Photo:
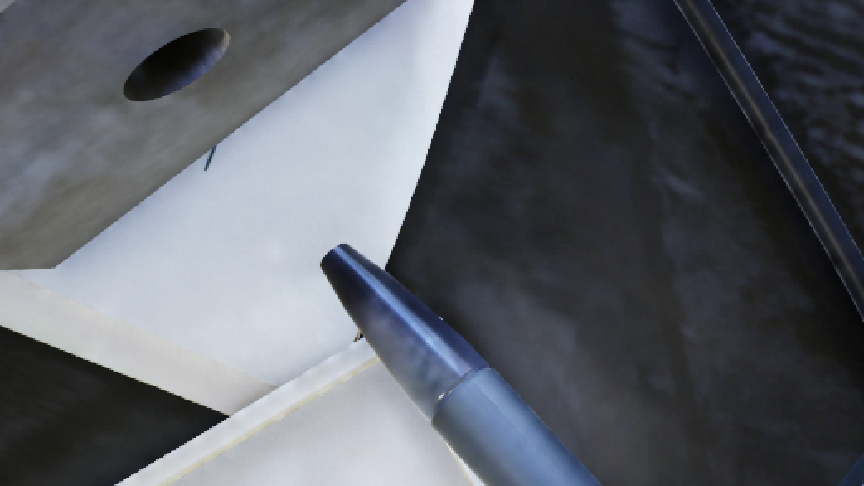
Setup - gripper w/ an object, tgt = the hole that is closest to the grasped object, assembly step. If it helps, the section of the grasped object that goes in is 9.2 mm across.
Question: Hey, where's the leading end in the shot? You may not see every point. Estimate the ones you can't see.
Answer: [334, 256]

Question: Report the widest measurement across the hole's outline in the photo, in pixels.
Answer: 120 px

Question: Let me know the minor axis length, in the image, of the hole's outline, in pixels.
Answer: 46 px

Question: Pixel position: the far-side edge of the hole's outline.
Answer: [190, 83]

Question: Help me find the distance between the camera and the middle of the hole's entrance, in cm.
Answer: 13.0 cm

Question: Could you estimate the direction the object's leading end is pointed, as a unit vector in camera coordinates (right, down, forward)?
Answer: [-0.67, -0.71, 0.19]

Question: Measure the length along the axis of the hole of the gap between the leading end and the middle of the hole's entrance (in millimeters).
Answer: 24.9 mm

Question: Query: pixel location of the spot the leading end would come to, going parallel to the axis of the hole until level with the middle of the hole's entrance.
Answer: [208, 71]

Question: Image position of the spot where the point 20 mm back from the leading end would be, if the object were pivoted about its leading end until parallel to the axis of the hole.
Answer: [435, 404]

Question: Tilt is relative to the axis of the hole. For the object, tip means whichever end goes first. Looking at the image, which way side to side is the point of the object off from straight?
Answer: Left

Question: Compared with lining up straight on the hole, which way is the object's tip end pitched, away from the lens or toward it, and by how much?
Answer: Away from the lens, 13°

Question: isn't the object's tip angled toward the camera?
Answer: no

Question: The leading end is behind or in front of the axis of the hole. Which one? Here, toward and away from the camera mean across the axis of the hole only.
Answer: Behind

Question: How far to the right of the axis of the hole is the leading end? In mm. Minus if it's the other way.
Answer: 2.4

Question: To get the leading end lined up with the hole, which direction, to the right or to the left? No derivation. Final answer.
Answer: Left
